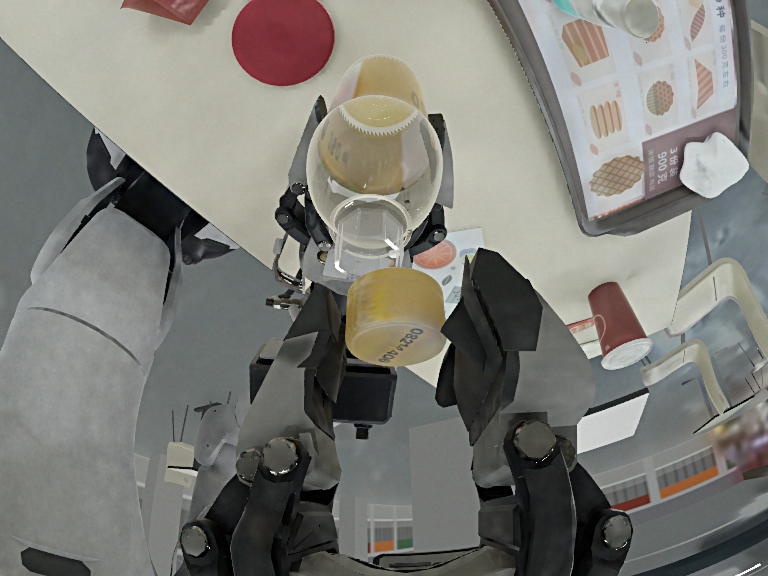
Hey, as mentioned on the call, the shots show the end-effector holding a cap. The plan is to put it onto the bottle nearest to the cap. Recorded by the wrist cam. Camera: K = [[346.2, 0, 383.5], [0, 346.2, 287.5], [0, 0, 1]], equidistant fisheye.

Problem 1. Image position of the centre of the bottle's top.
[368, 261]

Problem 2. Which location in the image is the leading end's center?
[395, 297]

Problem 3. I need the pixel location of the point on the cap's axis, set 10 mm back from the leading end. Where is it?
[395, 325]

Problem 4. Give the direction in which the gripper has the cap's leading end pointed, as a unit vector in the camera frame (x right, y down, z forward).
[0.00, -0.79, 0.61]

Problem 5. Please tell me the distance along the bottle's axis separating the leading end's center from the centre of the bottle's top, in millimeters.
14.0

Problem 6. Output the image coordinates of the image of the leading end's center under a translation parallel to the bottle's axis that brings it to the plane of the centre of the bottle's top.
[394, 263]

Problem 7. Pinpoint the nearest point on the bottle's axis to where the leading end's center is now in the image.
[366, 294]

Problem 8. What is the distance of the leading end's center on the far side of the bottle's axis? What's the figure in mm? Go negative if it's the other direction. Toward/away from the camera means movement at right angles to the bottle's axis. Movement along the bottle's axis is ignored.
+1.1

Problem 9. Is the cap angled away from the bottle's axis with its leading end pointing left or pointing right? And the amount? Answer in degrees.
0°
